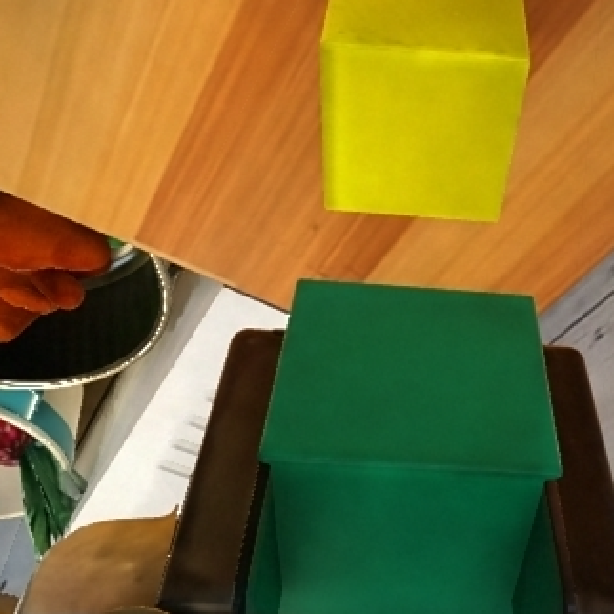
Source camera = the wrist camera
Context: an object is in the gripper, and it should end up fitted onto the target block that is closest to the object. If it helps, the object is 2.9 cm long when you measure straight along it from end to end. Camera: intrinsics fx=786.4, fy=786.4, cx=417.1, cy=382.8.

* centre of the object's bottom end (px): (408,372)
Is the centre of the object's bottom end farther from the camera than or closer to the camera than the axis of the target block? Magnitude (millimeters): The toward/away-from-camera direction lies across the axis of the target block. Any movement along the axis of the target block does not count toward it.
farther, 10.5 mm
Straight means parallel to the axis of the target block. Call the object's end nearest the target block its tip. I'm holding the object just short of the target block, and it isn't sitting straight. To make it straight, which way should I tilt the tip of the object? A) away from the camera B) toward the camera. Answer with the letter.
B
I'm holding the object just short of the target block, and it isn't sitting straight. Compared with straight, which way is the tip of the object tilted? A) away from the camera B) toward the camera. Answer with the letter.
A
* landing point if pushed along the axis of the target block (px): (416,198)
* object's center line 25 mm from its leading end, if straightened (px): (400,543)
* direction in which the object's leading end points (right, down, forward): [0.02, -0.68, 0.73]
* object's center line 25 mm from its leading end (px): (403,523)
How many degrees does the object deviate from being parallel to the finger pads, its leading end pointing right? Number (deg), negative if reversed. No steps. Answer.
0.5
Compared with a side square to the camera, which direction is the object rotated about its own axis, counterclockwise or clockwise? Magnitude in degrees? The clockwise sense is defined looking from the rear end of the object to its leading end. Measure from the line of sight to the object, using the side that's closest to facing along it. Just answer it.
clockwise, 2.4 degrees
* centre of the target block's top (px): (418,143)
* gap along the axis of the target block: 36.2 mm
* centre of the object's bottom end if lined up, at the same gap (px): (409,319)
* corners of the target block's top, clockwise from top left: (318,42), (532,60), (499,224), (323,211)
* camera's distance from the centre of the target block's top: 12.5 cm
